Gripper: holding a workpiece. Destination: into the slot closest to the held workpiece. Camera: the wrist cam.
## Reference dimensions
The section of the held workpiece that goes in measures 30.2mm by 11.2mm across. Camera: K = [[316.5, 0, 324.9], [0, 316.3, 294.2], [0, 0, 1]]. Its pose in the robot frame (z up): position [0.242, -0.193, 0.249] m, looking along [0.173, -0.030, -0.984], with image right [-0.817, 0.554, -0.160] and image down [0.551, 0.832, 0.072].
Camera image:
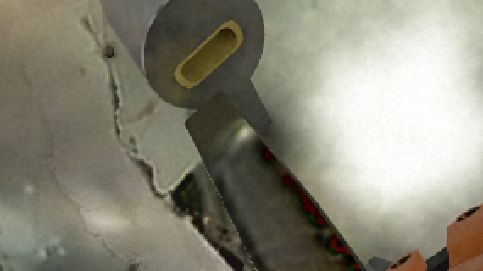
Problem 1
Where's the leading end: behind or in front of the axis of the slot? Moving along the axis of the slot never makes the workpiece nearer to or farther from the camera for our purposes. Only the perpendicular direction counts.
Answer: behind
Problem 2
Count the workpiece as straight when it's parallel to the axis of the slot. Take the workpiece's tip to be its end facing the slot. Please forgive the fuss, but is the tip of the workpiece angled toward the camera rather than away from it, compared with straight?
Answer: No
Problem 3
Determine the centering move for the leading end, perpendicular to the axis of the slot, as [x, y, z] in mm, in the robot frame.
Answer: [-17.4, 0.0, 10.8]
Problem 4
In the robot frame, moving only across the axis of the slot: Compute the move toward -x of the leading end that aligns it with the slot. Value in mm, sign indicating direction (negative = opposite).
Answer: 17
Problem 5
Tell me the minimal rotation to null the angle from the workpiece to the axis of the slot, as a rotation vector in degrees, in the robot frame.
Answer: [-6, 0, 0]
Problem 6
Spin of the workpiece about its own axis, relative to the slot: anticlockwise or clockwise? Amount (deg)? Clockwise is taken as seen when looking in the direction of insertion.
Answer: 0 deg
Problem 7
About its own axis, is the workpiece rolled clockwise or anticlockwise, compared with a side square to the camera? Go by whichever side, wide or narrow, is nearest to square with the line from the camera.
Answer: anticlockwise
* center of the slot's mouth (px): [209, 56]
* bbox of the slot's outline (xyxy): [180, 27, 237, 82]
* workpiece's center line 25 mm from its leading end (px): [231, 148]
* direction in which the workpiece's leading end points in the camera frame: [-0.54, -0.83, 0.13]
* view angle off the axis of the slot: 49 deg
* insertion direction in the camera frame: [-0.55, -0.83, 0.03]
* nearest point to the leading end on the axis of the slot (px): [223, 76]
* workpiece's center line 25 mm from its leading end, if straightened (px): [233, 151]
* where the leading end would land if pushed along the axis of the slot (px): [194, 93]
